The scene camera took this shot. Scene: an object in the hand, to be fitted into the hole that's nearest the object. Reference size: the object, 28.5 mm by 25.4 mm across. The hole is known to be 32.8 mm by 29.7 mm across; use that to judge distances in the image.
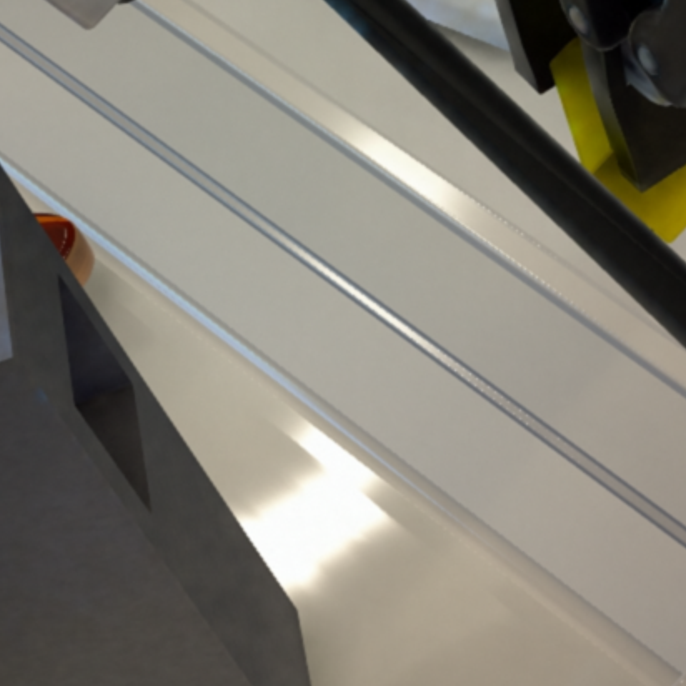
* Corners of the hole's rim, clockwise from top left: (56, 270), (132, 383), (152, 516), (74, 405)
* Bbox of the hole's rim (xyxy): [56, 270, 152, 516]
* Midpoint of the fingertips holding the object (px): (624, 101)
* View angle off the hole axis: 76.4 degrees
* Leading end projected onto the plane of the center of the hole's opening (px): (90, 340)

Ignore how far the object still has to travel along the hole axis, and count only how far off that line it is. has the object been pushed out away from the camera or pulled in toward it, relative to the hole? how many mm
pushed out away from the camera, 4 mm

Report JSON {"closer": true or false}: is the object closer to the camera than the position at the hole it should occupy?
{"closer": false}

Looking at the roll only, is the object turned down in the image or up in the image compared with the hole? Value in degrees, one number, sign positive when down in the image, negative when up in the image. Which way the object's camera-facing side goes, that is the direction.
10.0

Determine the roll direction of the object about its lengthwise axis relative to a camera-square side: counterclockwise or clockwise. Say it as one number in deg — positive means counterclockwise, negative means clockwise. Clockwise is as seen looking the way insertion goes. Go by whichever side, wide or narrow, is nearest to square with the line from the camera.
-34.7

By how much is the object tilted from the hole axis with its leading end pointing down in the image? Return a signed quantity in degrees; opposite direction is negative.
8.5

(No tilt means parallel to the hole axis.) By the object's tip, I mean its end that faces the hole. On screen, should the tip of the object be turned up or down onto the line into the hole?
up

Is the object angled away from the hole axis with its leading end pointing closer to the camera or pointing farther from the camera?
Farther

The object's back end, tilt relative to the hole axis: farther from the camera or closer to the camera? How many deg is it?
Closer, 12.8 degrees
